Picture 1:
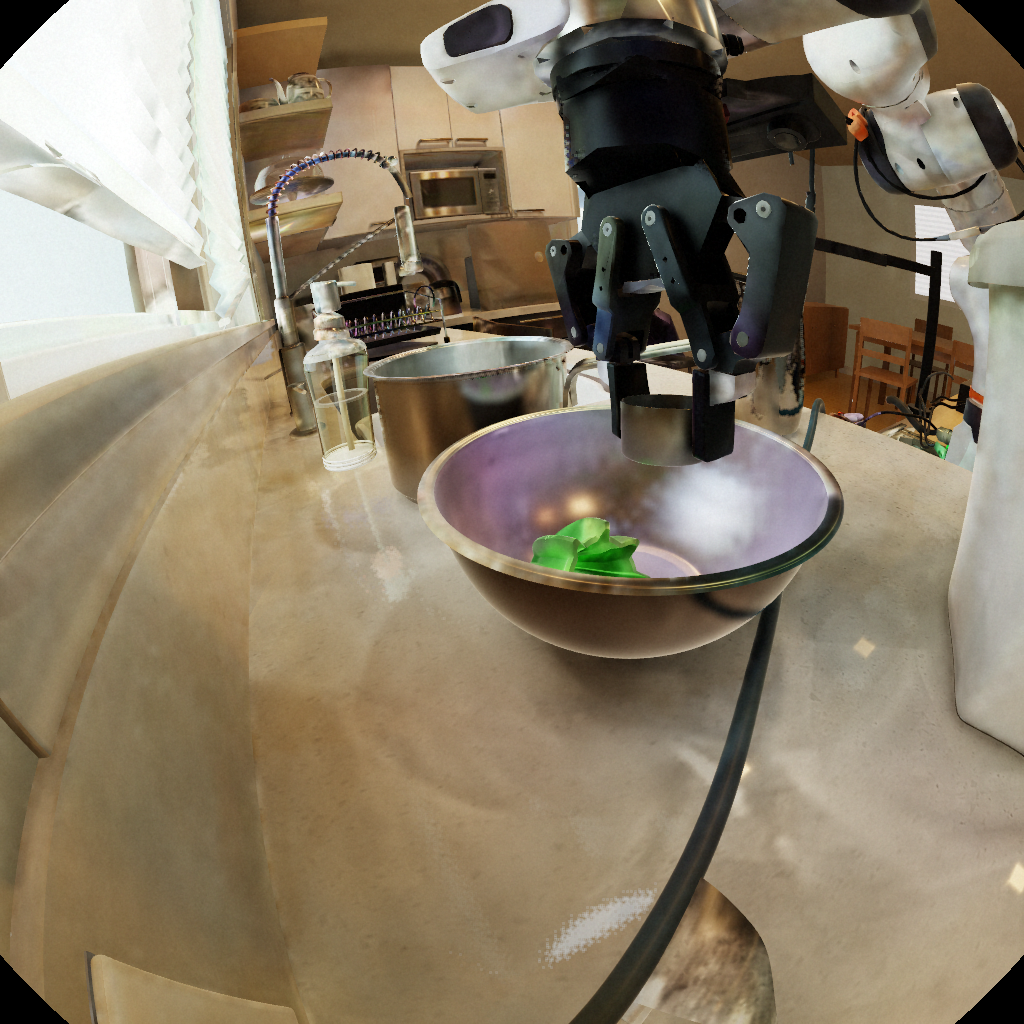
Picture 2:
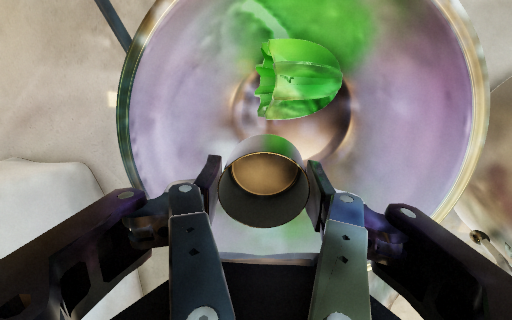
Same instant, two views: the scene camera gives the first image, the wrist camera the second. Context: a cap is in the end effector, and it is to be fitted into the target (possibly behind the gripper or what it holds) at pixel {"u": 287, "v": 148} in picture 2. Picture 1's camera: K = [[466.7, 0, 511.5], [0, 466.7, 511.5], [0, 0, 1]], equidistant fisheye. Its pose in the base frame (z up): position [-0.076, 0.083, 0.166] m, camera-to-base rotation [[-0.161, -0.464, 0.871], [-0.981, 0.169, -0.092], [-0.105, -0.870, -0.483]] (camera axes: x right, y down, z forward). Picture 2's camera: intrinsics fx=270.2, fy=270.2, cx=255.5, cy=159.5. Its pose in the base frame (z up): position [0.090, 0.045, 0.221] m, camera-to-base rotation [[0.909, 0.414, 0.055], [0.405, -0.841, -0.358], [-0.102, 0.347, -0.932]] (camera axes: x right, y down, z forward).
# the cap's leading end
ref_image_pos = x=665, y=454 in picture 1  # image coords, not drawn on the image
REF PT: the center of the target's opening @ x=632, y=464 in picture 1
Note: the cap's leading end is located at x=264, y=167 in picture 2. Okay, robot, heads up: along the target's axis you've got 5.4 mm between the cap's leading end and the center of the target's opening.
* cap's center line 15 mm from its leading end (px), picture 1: x=665, y=423
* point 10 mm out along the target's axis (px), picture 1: x=632, y=444
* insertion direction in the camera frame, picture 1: [0.10, 0.87, 0.48]
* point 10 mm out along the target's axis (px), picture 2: x=287, y=154
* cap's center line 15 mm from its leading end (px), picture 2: x=265, y=181
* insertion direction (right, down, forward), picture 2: [0.10, -0.35, 0.93]
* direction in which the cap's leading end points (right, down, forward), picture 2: [0.02, -0.43, 0.90]
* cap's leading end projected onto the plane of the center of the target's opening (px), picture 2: x=265, y=163
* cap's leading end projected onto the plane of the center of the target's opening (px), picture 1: x=664, y=465
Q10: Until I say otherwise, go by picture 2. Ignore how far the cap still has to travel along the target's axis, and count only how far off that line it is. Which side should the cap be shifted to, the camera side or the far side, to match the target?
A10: The camera side, 10.3 mm.
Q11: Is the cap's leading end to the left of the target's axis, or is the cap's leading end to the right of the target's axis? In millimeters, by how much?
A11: 11.3 mm left
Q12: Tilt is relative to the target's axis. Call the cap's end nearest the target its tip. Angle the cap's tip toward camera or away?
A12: away
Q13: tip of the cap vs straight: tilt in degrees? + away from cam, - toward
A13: -5°
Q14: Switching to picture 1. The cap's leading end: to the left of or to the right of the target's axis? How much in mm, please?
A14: 15.3 mm right
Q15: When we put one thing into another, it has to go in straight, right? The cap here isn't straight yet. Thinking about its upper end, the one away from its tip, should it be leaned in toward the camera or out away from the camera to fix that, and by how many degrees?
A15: In toward the camera, 7 degrees.
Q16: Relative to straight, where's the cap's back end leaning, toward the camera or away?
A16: It's leaning away from the camera.
